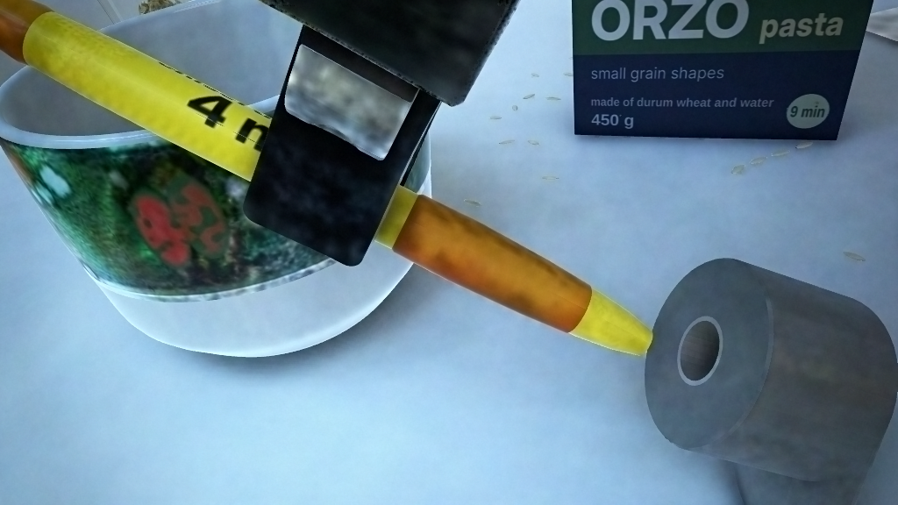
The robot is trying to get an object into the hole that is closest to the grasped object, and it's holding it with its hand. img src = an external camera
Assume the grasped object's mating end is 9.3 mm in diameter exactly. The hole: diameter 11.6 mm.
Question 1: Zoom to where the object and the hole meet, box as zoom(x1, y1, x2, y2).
zoom(520, 240, 770, 490)
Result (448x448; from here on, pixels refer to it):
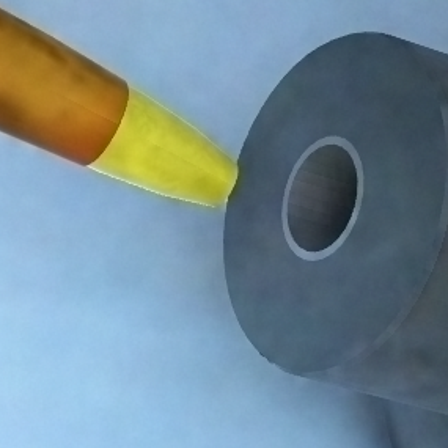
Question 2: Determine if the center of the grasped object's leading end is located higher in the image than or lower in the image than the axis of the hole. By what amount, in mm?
lower, 1.6 mm
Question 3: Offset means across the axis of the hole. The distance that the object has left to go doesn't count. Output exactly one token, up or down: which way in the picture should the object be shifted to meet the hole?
up
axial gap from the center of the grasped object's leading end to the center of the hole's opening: 10.4 mm
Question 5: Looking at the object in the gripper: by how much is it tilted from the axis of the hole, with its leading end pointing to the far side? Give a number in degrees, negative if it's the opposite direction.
-7
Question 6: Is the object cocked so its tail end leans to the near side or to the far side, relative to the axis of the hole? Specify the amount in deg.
far side, 7°
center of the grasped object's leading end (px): [227, 186]
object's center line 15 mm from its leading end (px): [101, 123]
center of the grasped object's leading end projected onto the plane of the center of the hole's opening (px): [312, 211]
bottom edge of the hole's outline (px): [306, 251]
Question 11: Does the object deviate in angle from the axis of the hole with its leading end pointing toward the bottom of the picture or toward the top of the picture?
down
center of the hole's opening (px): [320, 197]
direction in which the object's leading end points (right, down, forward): [0.89, 0.45, 0.08]
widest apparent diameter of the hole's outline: 110 px
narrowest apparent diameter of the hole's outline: 66 px
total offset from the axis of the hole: 1.8 mm
